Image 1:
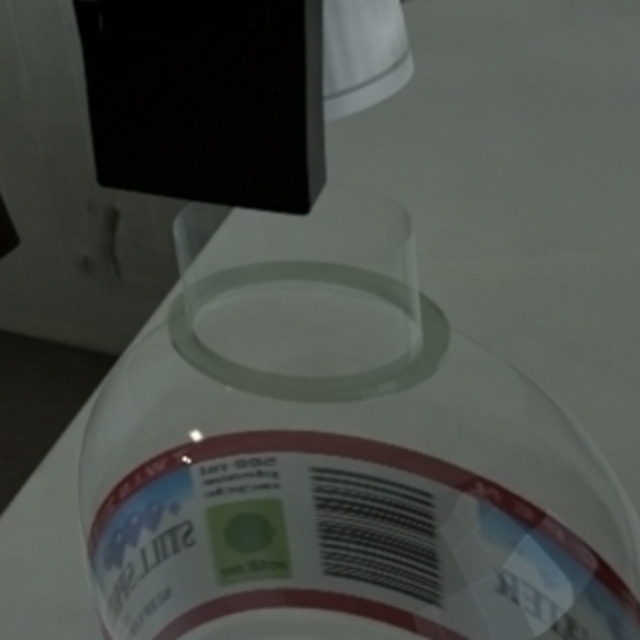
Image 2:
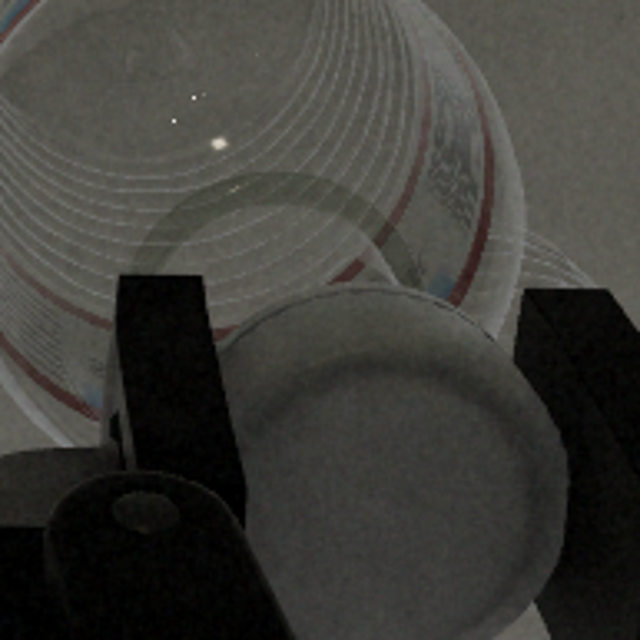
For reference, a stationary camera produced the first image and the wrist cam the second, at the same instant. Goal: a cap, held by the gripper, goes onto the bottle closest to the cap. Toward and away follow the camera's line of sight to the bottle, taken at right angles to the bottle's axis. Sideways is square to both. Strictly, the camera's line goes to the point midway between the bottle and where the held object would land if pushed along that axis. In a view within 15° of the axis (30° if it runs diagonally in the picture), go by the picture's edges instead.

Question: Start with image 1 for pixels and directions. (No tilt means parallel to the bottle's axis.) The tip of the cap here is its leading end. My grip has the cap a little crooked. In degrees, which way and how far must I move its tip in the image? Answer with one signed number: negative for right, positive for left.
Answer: 5°
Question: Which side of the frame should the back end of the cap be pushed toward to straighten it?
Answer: Right
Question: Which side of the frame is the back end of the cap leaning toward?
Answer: Left
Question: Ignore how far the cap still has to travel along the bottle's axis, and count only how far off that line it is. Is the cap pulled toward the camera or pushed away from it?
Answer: pushed
